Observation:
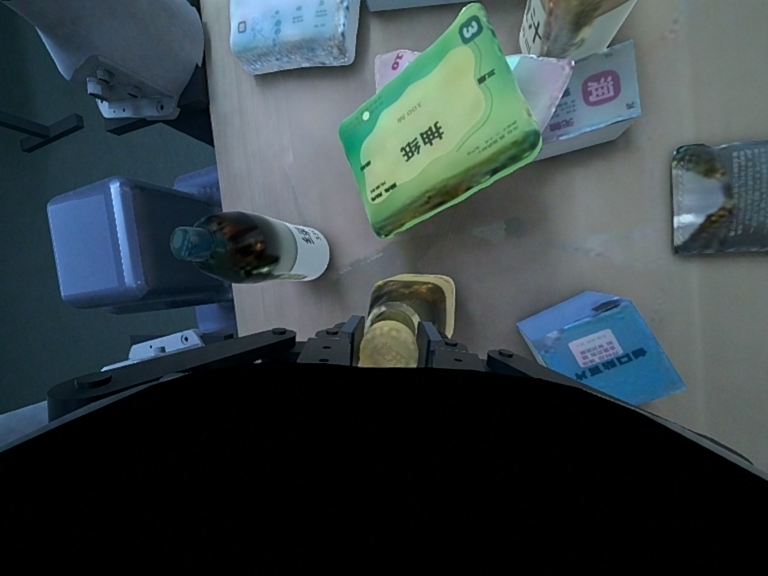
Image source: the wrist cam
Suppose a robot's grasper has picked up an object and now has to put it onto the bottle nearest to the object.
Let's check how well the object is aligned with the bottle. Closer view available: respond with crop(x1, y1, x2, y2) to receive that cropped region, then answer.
crop(330, 300, 450, 420)
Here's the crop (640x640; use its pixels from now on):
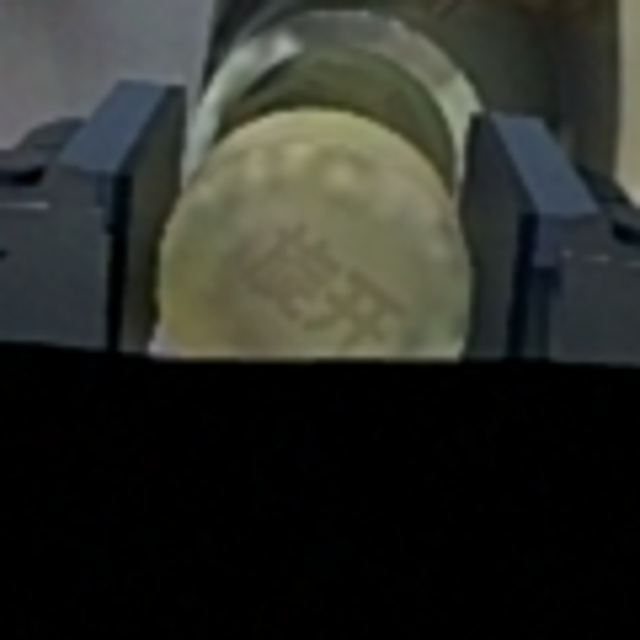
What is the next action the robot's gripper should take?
Swing the object's tail end 14° left and 3° up in the image, pivoting on its leading end. Move the object 2 mm left and 4 mm up in the image. Then guide it straight on.
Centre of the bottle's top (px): [308, 190]
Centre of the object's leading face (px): [314, 245]
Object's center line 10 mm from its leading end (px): [309, 280]
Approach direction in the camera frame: [0.30, -0.07, 0.95]
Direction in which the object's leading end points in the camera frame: [0.06, -0.12, 0.99]
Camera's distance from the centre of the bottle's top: 15.4 cm
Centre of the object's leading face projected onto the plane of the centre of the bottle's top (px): [326, 232]
